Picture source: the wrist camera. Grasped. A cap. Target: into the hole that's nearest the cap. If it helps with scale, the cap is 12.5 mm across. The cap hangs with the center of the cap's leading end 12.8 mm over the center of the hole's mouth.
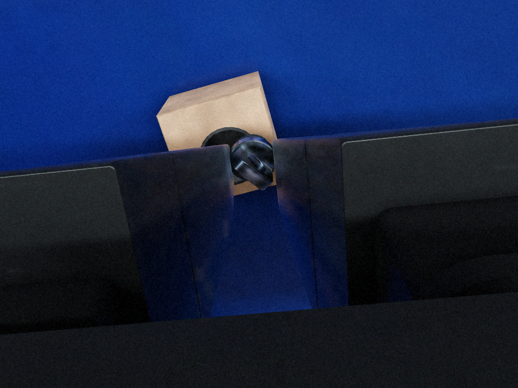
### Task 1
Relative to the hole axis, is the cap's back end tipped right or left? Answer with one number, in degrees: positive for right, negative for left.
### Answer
1
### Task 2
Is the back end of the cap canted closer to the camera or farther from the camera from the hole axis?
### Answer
farther
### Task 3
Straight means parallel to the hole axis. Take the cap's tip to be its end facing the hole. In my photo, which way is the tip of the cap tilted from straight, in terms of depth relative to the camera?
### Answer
Toward the camera
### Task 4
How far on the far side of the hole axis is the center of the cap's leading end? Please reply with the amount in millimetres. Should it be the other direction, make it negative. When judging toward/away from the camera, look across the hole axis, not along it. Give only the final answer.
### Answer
-6.8
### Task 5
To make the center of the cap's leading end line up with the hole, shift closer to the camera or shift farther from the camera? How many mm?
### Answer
farther, 6.8 mm
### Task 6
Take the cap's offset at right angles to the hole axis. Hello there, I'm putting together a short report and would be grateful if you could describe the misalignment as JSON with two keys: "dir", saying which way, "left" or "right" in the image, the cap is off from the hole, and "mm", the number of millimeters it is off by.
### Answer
{"dir": "right", "mm": 6.2}
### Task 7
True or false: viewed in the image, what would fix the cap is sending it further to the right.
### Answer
False
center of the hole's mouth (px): x=230, y=156
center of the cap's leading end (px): x=252, y=150
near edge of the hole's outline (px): x=230, y=129
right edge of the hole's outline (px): x=258, y=157
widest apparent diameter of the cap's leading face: 37 px
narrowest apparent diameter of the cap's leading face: 32 px
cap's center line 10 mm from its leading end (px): x=252, y=169
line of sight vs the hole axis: 20°
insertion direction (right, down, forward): [0.01, -0.32, 0.95]
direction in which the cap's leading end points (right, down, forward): [0.00, -0.47, 0.88]
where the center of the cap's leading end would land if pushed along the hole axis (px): x=251, y=136
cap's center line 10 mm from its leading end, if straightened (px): x=252, y=163
